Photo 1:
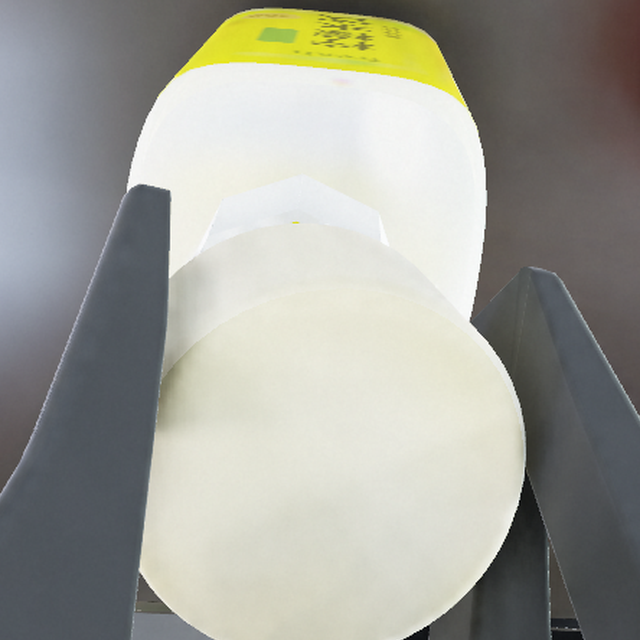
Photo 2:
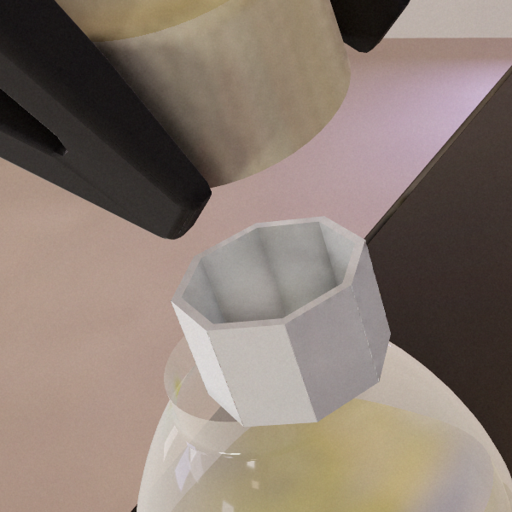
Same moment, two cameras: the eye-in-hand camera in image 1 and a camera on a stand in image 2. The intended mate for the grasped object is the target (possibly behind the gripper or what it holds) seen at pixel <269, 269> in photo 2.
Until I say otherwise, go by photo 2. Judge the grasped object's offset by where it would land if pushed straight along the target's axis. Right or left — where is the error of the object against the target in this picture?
Right
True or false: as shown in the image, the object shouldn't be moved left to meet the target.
False
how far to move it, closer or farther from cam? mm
farther, 3.5 mm
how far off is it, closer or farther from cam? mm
closer, 3.5 mm
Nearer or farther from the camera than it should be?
nearer
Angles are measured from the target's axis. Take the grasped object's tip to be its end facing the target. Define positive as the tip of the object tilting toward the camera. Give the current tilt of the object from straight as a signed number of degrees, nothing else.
-10
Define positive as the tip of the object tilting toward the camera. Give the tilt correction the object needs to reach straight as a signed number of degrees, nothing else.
10
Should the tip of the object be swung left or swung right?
It should be swung left.
